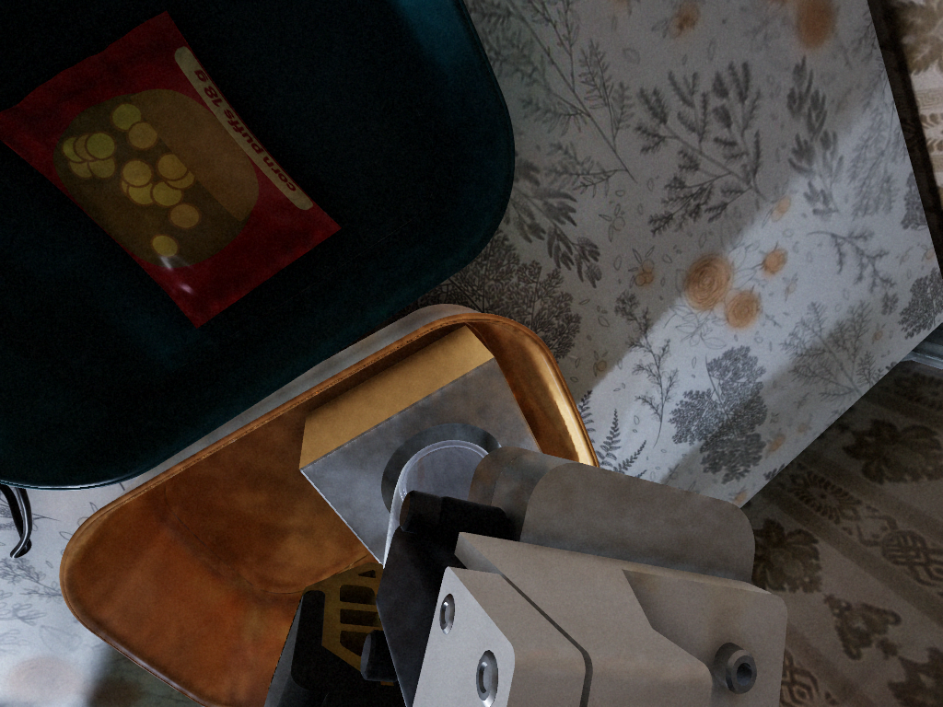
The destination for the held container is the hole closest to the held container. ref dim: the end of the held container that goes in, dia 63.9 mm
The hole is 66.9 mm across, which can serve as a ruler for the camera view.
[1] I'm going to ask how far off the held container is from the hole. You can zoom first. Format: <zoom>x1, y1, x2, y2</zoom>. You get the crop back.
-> <zoom>270, 340, 540, 610</zoom>
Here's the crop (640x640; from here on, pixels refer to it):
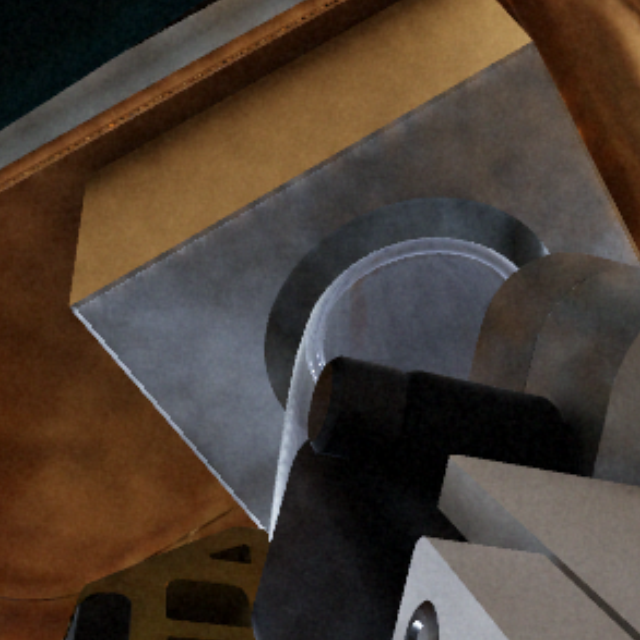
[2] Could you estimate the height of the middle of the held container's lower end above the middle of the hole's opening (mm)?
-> 5.8
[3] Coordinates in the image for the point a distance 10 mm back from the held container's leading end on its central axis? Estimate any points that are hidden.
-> (429, 363)
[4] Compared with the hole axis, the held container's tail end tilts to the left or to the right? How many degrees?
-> 4° left
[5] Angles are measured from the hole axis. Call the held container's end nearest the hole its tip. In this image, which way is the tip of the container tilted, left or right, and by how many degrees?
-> Right, 4 degrees
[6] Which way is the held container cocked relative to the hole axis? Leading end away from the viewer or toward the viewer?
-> Toward
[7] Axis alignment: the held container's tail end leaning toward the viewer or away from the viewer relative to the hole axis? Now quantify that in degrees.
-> 3° away
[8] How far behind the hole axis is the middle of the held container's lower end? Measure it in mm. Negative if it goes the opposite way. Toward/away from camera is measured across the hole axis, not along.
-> -4.5
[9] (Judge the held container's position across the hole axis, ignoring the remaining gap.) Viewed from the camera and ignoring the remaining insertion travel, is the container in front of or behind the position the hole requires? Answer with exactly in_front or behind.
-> in_front
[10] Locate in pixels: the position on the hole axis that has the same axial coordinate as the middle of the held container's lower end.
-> (424, 348)
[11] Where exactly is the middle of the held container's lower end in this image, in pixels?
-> (421, 331)
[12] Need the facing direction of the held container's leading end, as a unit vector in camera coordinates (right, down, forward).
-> [-0.22, -0.41, 0.89]
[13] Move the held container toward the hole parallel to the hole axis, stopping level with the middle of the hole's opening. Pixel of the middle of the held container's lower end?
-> (415, 315)
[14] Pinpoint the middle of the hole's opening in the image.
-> (419, 332)
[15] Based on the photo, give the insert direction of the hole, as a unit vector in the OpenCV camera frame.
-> [-0.27, -0.34, 0.90]
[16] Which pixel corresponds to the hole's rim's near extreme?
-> (373, 209)
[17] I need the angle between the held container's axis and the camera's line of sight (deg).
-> 41
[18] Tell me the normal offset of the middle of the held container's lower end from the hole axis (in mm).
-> 4.6
